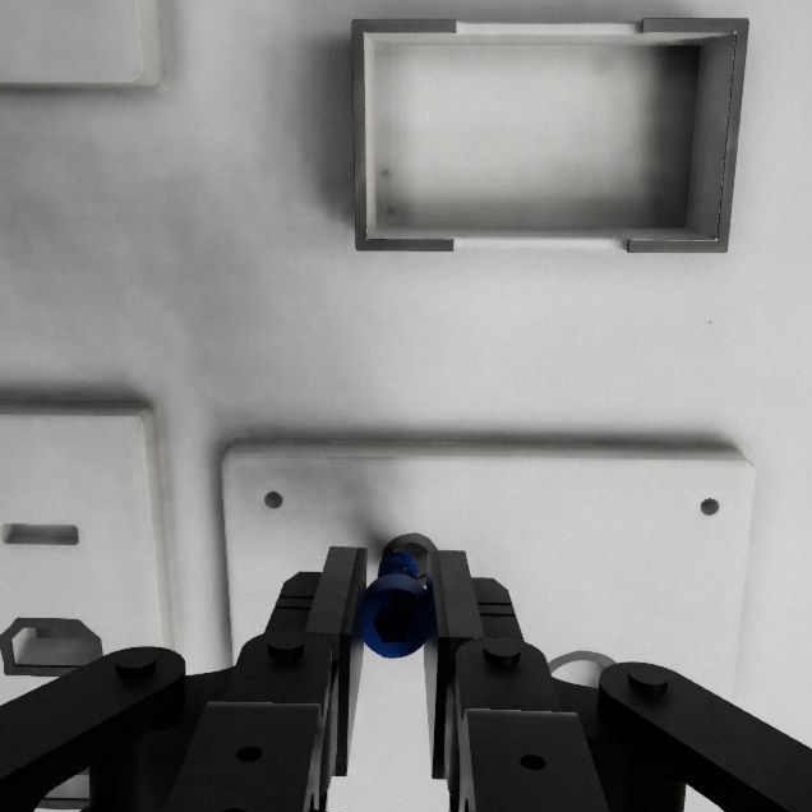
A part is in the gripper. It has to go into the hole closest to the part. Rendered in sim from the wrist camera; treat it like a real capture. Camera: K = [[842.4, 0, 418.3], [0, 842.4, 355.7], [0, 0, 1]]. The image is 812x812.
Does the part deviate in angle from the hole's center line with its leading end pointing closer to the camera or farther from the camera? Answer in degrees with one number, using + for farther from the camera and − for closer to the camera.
+10

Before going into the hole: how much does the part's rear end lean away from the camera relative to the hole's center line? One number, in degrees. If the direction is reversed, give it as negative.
-10

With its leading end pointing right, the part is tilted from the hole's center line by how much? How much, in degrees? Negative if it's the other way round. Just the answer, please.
-1

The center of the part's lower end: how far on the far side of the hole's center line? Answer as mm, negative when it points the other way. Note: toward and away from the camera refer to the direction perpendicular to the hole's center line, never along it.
+0.4

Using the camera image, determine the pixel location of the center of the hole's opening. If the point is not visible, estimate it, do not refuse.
(411,561)

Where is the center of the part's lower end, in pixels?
(398,569)

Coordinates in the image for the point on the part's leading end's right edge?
(418,571)

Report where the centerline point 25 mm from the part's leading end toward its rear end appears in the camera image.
(394,617)

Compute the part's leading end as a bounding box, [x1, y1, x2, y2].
[378, 550, 418, 589]

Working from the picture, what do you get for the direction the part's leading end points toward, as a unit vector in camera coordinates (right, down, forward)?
[0.00, -0.09, 1.00]

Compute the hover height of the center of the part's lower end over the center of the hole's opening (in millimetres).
3.4 mm

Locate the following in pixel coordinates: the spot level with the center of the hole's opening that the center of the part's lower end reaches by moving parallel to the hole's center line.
(399,561)

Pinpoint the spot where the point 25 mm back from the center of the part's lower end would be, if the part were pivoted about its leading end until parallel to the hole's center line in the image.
(390,639)
